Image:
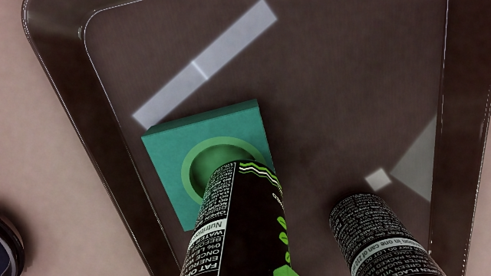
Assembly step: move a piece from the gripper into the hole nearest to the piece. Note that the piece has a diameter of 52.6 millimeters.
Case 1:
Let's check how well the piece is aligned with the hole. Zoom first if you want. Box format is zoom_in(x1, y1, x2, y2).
zoom_in(150, 50, 360, 260)
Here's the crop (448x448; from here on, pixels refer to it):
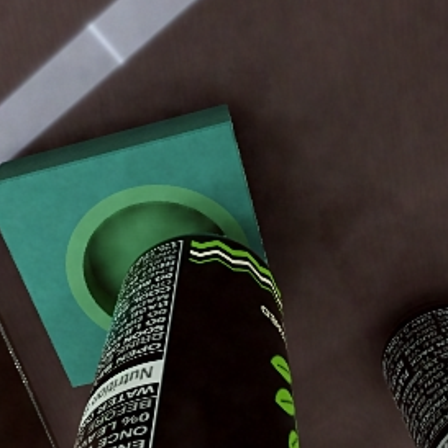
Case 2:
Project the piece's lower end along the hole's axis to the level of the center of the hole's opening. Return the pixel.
(201, 271)
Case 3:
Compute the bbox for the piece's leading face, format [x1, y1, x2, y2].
[139, 230, 265, 332]
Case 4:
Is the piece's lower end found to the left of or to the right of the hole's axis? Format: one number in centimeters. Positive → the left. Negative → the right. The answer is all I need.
-1.50
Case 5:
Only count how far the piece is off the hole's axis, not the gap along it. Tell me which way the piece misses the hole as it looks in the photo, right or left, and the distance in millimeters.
Right, 15.0 millimeters
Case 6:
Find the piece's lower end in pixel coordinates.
(201, 284)
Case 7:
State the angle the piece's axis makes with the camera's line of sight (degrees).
37°
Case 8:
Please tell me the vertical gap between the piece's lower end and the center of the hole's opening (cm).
0.82 cm
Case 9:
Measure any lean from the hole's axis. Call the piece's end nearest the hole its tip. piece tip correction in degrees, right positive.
-3
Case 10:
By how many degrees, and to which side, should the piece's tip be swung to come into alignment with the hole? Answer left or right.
3 degrees, left
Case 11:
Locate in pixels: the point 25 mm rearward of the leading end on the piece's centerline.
(197, 334)
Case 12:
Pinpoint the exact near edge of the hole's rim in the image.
(161, 201)
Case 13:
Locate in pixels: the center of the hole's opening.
(159, 270)
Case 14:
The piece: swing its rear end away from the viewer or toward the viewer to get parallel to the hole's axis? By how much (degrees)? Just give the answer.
Toward, 4°
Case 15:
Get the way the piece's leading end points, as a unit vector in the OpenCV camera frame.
[0.05, -0.45, 0.89]
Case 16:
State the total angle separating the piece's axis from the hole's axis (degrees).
5°
